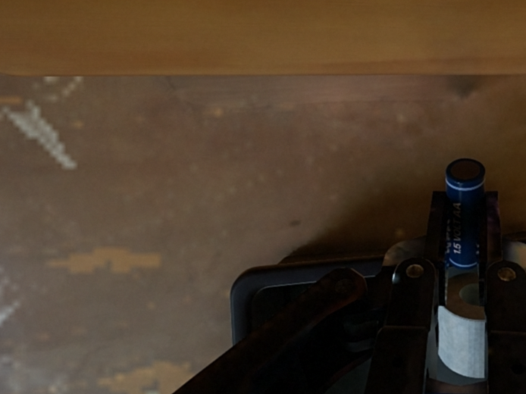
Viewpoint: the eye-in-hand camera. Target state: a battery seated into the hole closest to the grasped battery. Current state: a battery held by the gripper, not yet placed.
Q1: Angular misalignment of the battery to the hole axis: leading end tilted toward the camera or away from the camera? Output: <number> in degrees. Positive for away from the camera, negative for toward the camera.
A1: 20

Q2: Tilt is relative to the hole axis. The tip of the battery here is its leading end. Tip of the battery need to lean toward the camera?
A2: Yes

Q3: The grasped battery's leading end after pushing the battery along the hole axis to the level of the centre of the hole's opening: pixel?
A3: x=464, y=293

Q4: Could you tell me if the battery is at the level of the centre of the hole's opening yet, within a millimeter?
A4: no

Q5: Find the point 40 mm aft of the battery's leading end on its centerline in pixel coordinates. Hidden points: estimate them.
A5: x=464, y=185

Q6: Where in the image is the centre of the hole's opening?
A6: x=477, y=294

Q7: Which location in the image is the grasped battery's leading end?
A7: x=464, y=258

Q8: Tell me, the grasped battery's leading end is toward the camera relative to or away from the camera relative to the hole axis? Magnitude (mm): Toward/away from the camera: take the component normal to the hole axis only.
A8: 0.0 mm

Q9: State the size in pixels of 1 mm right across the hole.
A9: 2.3

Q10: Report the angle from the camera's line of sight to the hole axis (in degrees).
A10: 55 degrees

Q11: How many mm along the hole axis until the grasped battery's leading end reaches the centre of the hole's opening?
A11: 17.2 mm
